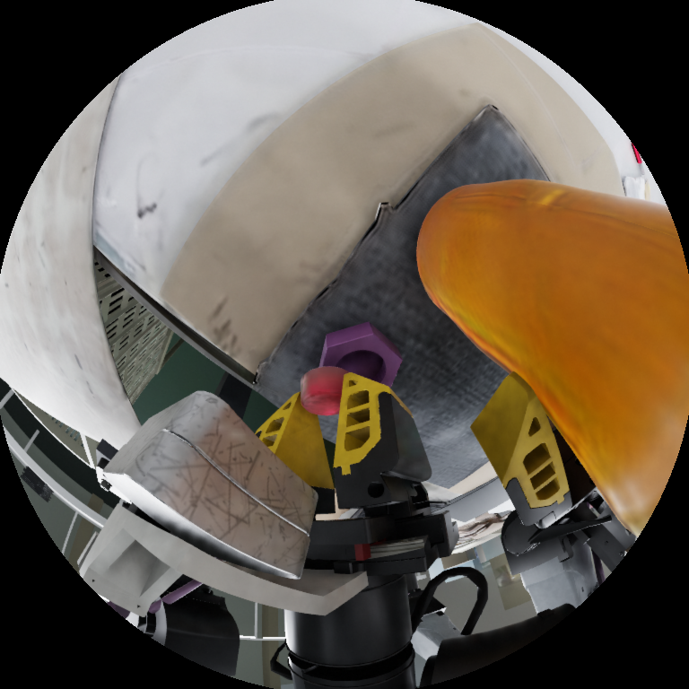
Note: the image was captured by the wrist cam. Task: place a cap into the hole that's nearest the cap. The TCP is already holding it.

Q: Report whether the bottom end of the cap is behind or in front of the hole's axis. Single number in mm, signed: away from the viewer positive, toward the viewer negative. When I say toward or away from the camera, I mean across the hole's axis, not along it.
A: -3.0
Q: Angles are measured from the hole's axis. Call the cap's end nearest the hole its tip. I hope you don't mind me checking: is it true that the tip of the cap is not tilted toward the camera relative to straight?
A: No
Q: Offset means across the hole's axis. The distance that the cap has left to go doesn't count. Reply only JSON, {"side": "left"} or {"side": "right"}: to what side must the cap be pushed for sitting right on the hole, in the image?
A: {"side": "right"}
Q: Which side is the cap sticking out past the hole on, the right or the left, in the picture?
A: left
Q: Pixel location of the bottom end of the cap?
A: (327, 380)
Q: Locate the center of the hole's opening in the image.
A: (360, 372)
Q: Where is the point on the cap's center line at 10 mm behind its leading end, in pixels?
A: (328, 394)
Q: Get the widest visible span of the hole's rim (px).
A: 53
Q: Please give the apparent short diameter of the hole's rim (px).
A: 41
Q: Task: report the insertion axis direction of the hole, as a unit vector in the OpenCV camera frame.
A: [-0.08, -0.51, 0.86]
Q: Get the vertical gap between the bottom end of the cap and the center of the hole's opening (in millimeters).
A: 7.8
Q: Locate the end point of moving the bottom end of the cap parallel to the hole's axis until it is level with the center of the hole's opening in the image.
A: (327, 372)
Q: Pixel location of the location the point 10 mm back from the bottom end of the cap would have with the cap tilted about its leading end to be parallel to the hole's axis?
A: (327, 391)
